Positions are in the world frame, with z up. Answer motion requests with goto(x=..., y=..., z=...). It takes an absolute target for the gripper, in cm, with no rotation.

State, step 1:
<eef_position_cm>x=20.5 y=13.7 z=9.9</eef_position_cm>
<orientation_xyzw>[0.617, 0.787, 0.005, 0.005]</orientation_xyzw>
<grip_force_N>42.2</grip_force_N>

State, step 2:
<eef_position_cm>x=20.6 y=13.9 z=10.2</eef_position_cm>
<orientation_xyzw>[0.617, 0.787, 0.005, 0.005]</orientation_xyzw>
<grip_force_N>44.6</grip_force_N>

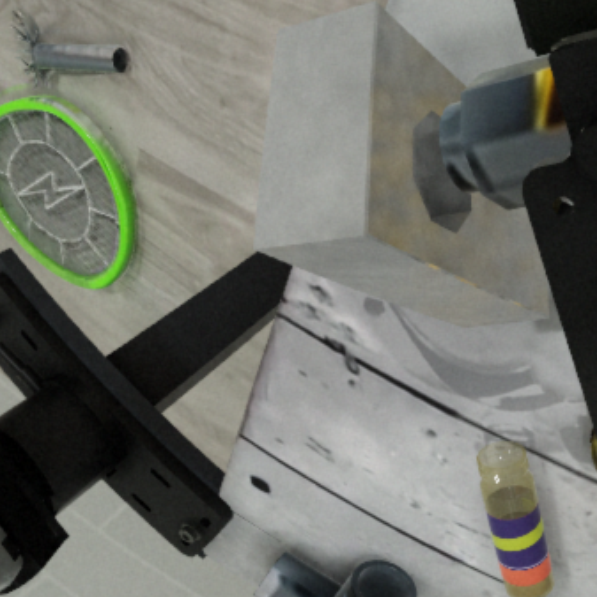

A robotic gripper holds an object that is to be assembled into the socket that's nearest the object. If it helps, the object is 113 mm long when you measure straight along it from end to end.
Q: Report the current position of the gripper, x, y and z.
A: x=20.6 y=13.9 z=10.2
